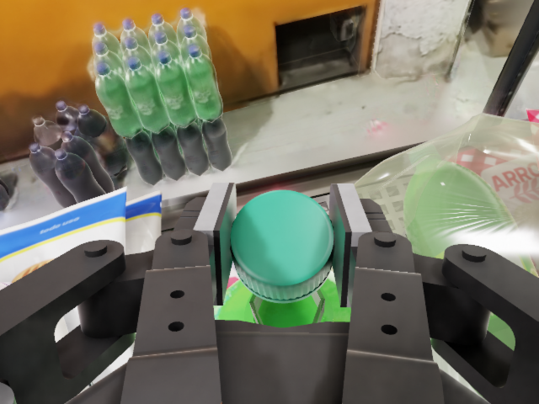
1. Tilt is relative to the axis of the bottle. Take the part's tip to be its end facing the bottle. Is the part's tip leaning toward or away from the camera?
It's leaning away from the camera.
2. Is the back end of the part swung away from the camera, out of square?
No
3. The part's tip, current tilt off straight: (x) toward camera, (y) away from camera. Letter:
y
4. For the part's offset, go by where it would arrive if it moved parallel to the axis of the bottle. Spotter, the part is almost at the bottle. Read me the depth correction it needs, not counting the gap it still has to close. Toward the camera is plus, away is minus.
+7 mm
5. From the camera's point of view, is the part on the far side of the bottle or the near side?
The far side
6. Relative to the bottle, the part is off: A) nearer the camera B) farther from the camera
B
